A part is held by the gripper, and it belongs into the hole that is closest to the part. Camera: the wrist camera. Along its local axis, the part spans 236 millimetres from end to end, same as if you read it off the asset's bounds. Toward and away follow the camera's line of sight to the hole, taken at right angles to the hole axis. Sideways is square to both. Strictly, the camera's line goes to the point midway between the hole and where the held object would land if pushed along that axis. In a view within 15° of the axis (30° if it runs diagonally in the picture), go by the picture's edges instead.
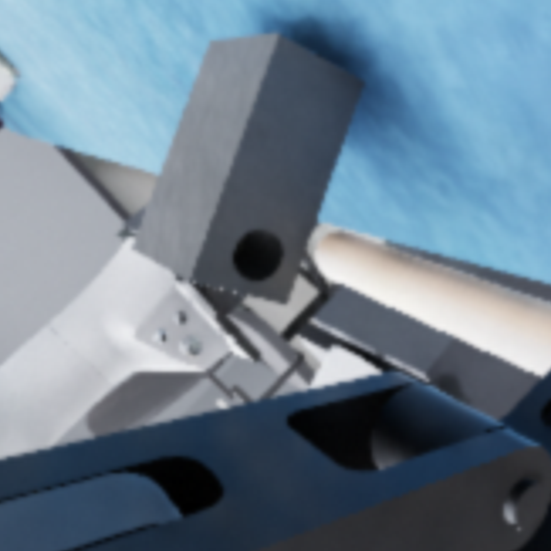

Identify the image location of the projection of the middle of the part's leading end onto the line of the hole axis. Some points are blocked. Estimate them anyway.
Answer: [267, 258]

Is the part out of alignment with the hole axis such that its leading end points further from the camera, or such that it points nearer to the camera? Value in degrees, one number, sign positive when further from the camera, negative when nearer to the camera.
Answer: 0.1

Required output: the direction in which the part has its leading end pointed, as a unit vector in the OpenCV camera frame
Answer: [-0.63, -0.16, 0.76]

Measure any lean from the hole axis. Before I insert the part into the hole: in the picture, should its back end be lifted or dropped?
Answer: Lifted

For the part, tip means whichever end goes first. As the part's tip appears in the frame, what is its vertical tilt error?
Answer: Tip tilted up

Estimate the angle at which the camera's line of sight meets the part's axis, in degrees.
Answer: 34.8

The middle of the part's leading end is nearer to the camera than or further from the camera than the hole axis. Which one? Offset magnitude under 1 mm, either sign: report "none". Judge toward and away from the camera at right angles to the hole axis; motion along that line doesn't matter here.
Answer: further

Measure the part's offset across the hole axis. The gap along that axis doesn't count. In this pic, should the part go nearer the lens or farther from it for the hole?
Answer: Nearer

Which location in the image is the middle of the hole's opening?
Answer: [258, 255]

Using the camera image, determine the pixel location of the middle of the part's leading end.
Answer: [330, 251]

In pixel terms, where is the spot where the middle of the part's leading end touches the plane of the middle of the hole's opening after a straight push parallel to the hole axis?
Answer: [321, 248]
